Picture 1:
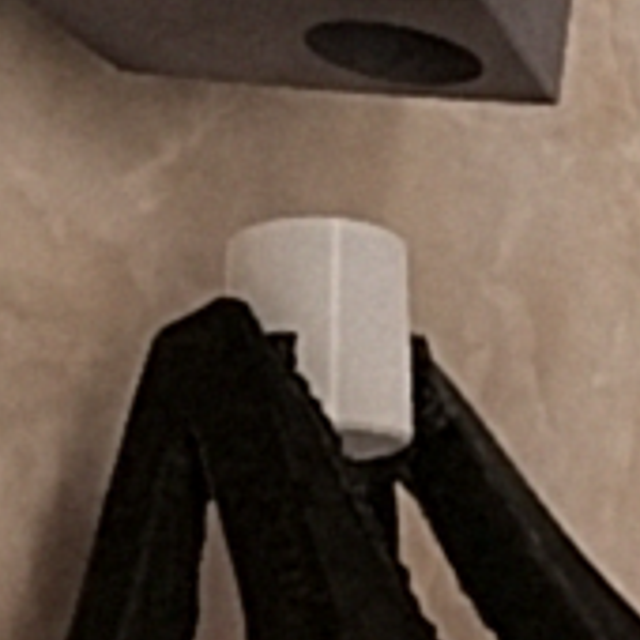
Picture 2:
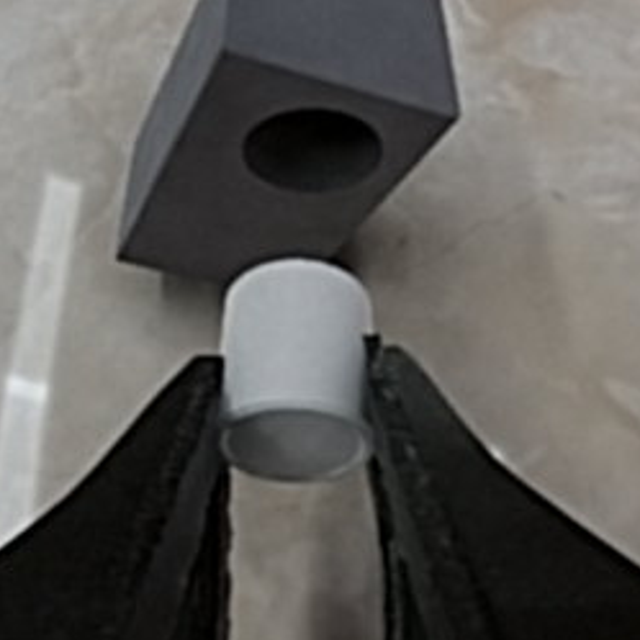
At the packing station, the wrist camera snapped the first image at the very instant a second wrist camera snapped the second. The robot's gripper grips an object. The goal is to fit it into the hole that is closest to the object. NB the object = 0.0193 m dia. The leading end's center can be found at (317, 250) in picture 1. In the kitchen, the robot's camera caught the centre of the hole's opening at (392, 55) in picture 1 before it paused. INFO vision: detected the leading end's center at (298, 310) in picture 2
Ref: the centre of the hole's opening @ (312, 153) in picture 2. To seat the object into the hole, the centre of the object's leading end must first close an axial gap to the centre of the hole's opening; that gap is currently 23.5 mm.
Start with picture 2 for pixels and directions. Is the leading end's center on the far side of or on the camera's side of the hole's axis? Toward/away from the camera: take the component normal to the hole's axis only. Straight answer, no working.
Far side
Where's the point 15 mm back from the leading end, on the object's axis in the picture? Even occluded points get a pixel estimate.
(295, 400)
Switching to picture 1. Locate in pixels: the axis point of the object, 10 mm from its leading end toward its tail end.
(317, 337)
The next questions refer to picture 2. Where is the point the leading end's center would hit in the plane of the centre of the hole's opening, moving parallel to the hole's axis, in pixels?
(300, 169)
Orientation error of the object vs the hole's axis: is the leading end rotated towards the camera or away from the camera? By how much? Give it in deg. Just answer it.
16 degrees away
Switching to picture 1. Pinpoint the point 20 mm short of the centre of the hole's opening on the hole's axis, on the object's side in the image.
(361, 225)
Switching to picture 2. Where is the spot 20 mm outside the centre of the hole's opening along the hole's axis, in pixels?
(312, 273)
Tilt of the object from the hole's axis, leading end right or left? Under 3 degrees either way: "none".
none
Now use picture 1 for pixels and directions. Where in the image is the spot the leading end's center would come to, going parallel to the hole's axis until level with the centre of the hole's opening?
(356, 52)
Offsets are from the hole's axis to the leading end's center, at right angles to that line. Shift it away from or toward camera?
Toward
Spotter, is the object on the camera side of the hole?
No
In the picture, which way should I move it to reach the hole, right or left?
right
